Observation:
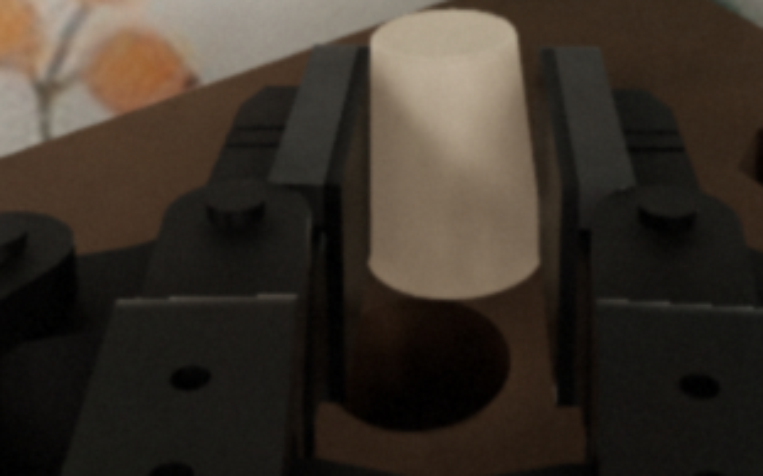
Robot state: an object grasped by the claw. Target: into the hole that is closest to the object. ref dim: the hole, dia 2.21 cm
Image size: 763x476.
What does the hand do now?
Tilt the object's tail end 9° closer to the camera, pivoting on its leading end. Shift the object 5.2 mm left. Then slide it straight in.
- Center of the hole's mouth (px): (416, 360)
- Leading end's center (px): (455, 253)
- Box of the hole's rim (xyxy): [323, 298, 509, 431]
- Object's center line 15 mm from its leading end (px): (448, 132)
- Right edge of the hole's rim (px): (510, 354)
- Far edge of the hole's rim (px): (414, 298)
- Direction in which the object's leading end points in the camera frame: [0.05, 0.97, 0.26]
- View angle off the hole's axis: 48°
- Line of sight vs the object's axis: 61°
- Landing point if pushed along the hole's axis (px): (460, 358)
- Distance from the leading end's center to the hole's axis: 5.2 mm
